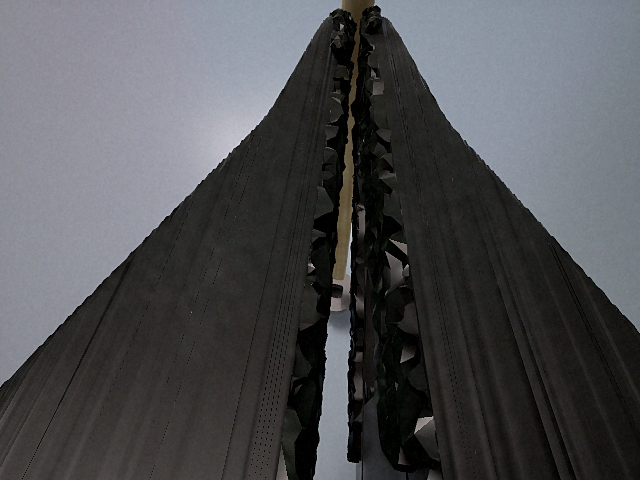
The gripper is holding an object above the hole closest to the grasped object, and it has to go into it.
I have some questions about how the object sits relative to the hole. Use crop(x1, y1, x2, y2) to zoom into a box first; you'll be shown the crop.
crop(270, 230, 370, 330)
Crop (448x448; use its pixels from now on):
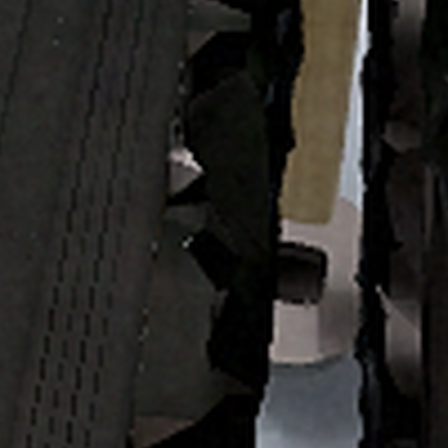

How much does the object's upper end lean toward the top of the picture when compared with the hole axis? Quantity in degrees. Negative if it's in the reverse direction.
7

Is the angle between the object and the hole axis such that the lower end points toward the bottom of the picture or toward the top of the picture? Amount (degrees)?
down, 7°
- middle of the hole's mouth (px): [296, 273]

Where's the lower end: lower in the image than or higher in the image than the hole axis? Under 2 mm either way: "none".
higher

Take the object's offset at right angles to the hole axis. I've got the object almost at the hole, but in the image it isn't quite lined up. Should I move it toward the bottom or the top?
bottom
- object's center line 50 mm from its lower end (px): [316, 63]
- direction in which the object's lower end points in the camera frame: [0.02, 0.31, 0.95]
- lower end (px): [306, 196]
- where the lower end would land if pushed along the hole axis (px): [300, 228]

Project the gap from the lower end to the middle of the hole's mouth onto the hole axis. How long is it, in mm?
Can't tell exactly from nearly end-on: probably 23 to 52 mm. A side view would settle it.
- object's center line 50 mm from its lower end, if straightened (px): [319, 127]
